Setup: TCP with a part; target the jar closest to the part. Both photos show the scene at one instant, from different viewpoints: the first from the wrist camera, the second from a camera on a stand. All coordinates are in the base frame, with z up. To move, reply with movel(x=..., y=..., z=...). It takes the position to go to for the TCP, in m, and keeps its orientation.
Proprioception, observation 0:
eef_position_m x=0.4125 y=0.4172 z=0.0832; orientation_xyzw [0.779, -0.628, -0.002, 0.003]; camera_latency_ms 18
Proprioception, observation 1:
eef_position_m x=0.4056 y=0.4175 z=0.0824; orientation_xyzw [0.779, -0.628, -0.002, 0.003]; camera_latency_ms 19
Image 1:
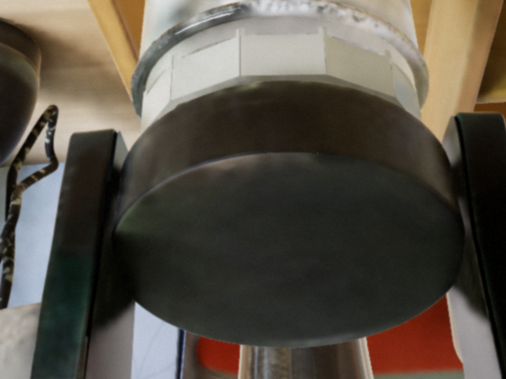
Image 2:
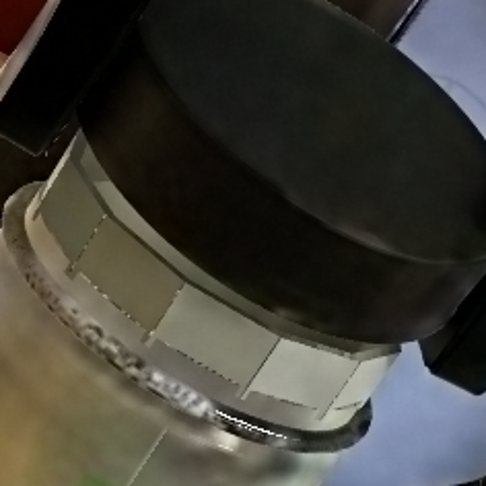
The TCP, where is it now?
x=0.4056 y=0.4175 z=0.0824
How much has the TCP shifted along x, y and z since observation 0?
x=-0.0069 y=0.0003 z=-0.0008
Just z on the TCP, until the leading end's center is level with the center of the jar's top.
movel(x=0.4056, y=0.4175, z=0.0751)
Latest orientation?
[0.779, -0.628, -0.002, 0.003]
